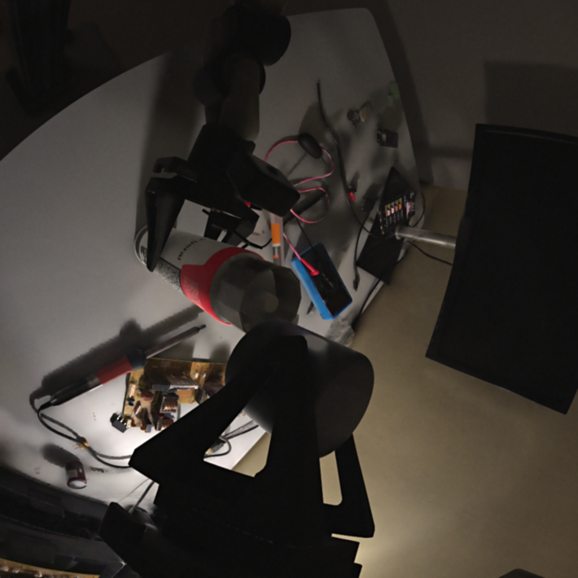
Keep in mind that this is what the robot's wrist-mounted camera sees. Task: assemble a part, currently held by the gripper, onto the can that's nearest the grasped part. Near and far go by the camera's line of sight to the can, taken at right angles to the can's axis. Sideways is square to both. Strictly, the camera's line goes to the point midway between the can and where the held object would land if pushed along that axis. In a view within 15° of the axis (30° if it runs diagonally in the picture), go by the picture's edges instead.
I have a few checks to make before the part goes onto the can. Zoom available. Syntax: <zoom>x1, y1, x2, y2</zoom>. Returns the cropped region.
<zoom>170, 180, 410, 420</zoom>
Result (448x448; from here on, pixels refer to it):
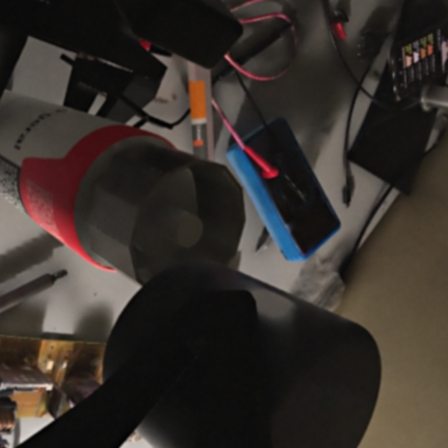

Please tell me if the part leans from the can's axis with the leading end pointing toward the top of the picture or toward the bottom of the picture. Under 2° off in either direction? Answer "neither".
down

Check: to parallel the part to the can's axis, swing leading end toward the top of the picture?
yes

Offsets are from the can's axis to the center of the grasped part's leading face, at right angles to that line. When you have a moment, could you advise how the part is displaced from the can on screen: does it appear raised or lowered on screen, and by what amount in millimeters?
Lowered, 31.4 mm

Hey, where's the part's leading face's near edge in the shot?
[117, 318]

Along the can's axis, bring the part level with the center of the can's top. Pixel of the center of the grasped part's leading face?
[139, 317]

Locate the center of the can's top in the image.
[192, 232]

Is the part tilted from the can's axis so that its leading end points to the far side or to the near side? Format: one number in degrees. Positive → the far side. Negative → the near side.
2.7

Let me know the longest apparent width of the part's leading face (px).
186 px

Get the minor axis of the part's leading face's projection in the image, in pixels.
129 px

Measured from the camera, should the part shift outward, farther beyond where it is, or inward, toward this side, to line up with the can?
Outward

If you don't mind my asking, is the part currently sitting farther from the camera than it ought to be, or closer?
closer

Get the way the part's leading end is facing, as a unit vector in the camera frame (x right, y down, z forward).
[-0.67, -0.21, 0.72]

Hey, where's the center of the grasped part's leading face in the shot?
[183, 349]
